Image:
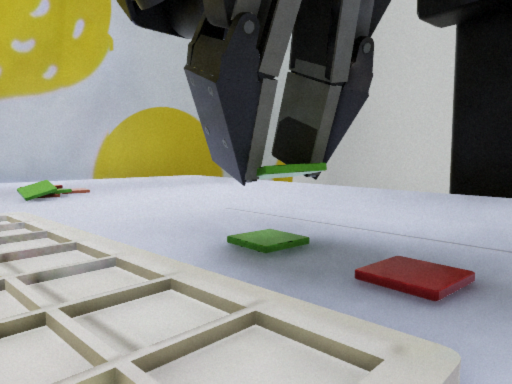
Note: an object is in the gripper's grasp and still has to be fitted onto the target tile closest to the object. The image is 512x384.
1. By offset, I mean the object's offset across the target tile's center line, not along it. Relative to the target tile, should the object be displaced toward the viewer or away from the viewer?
Away from the viewer
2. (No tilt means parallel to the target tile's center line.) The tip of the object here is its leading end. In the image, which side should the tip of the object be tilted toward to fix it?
Left
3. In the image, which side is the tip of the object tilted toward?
Right
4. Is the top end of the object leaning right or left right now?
Left
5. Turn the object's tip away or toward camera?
away
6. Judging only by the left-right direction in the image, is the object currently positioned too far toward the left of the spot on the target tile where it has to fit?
No
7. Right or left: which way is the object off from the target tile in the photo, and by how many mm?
Right, 5.6 mm
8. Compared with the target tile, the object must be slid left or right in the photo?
Left
